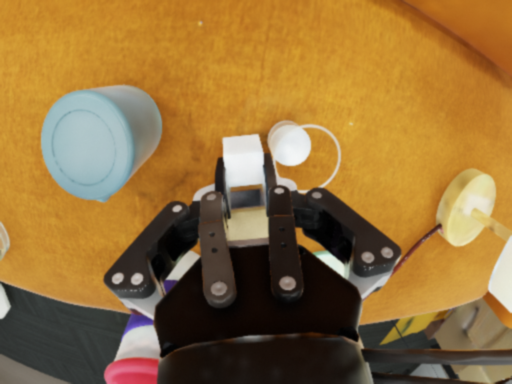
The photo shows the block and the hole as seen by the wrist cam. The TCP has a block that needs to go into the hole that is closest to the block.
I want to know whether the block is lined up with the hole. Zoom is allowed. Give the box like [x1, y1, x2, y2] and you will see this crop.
[200, 120, 320, 240]
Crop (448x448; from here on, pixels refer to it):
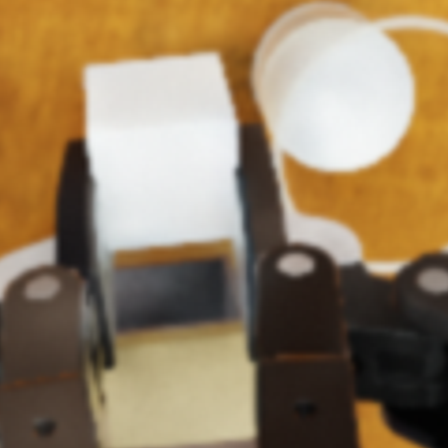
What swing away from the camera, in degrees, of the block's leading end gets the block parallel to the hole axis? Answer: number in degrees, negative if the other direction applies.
-14
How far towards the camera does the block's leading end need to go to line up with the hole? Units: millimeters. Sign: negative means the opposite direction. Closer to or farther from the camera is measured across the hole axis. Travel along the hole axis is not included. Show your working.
Leading end at (166, 205), hole at (165, 293)
Gap along the axis ≈ 20.2 mm
Pushed straight in, it lands at (174, 301)
Its miss has a component of 8.8 px nearer to the camera
Scale that way ≈ 2.39 px/mm
Offset = 8.8 / 2.39 = 3.7 mm
Answer: -3.7
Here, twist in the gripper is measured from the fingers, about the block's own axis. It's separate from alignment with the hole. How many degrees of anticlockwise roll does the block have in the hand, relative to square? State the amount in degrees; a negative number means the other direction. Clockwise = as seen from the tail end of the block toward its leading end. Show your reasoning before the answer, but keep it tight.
Across its leading end, its midline runs from (100, 212) to (231, 198)
Square in the fingers, that would run from (100, 210) to (231, 199)
So it's rolled about 2° anticlockwise
Answer: 2
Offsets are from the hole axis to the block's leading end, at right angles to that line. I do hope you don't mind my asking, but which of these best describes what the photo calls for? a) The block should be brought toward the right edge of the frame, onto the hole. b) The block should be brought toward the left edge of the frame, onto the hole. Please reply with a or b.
b
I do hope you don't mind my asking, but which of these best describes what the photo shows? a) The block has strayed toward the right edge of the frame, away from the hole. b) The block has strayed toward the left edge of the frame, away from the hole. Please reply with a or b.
a
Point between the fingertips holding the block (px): (166, 180)
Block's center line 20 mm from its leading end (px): (158, 112)
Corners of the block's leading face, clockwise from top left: (98, 175), (223, 162), (240, 238), (102, 253)
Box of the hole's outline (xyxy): [98, 258, 240, 333]
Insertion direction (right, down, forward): [0.06, 0.89, 0.44]
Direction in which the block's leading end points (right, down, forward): [0.04, 0.77, 0.64]
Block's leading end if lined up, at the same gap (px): (157, 198)
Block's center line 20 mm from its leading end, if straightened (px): (157, 101)
